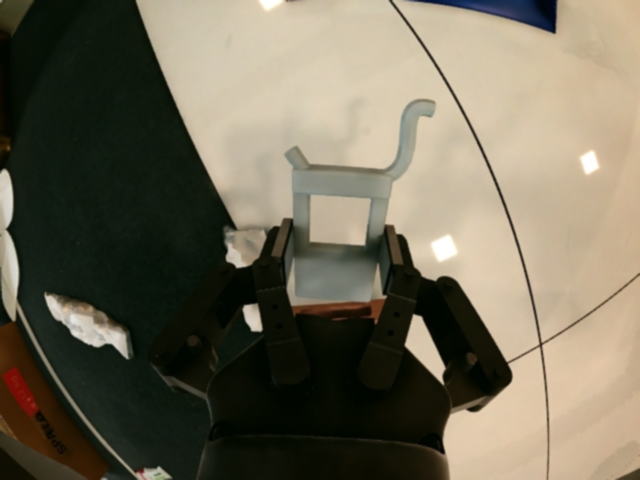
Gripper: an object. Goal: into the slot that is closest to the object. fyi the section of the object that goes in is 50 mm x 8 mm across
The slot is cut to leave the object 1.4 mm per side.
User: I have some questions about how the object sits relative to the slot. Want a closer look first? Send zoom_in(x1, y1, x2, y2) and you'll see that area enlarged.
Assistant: zoom_in(120, 50, 480, 410)
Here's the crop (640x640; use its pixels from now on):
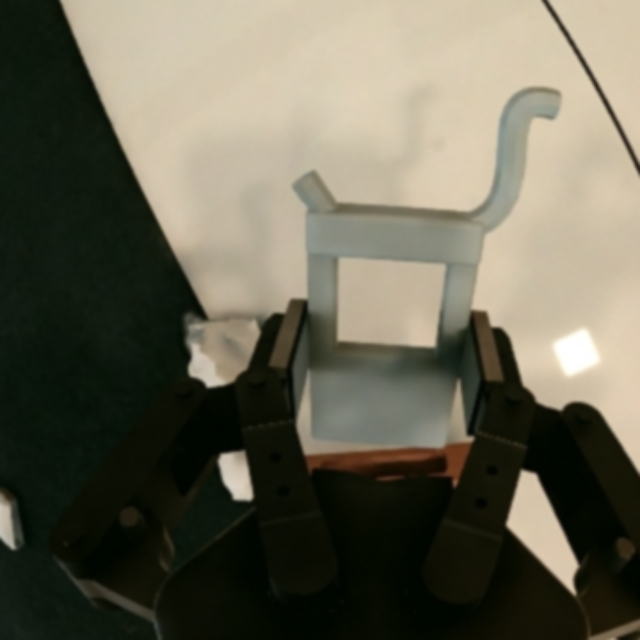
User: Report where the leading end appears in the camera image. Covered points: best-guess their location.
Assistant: [378, 439]
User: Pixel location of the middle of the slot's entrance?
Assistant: [381, 467]
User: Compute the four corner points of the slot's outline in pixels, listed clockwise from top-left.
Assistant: [320, 461], [446, 451], [447, 472], [317, 481]
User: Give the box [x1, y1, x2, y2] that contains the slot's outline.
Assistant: [317, 451, 447, 481]
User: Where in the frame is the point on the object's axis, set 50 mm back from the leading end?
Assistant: [387, 328]
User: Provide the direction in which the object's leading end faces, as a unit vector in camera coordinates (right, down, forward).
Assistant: [-0.03, 0.82, 0.57]
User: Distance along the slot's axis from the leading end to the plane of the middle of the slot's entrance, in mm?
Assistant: 19.0 mm
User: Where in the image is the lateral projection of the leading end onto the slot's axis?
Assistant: [373, 436]
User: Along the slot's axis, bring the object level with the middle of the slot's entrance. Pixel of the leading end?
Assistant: [386, 470]
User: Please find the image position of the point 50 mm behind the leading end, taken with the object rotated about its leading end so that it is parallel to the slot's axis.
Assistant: [349, 333]
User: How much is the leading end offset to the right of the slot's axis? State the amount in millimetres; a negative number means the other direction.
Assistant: +1.6
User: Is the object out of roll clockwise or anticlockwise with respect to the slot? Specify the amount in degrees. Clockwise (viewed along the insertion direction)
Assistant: Anticlockwise, 1 degree
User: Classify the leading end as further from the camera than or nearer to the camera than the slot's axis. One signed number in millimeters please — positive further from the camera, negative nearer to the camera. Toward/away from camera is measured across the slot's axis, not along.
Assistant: -2.3
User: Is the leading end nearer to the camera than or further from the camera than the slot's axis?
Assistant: Nearer
